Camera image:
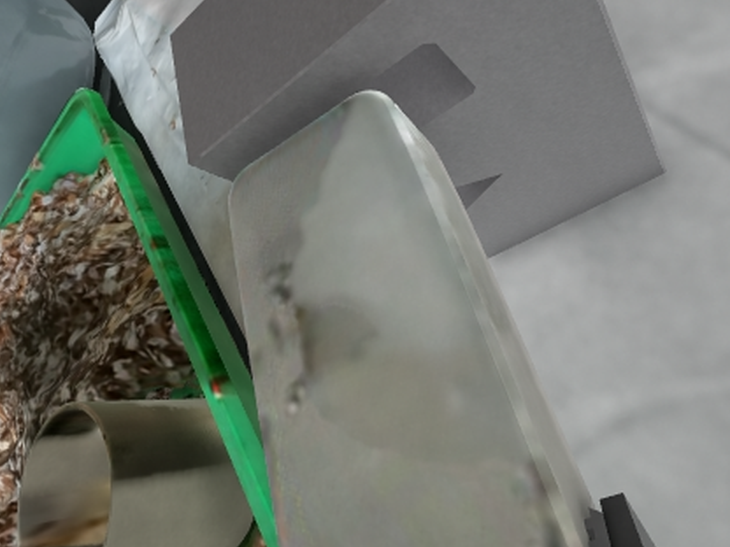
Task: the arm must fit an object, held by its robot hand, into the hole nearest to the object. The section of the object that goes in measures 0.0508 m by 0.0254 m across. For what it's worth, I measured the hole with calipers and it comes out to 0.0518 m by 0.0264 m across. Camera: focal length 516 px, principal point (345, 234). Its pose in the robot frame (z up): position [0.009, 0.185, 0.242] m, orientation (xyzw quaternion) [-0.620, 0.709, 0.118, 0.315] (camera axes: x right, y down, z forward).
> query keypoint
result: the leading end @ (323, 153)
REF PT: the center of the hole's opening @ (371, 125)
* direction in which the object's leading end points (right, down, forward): [-0.23, -0.83, 0.51]

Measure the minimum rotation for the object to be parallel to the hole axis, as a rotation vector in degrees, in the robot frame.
[1, -4, -2]
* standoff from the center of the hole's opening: 4.7 mm

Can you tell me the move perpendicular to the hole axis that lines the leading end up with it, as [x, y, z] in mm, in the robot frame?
[3.2, -11.5, -7.4]
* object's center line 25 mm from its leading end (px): (346, 233)

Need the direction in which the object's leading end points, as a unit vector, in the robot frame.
[0.95, 0.30, -0.07]

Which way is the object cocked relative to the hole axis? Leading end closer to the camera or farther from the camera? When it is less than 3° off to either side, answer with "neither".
farther

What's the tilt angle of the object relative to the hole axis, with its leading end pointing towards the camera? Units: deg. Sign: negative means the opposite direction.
-5
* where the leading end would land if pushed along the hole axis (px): (319, 139)

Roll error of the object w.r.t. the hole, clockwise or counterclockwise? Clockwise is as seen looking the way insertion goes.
clockwise
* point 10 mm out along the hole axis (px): (381, 155)
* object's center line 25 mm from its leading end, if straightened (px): (348, 237)

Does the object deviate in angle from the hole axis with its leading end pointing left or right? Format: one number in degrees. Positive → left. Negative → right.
0
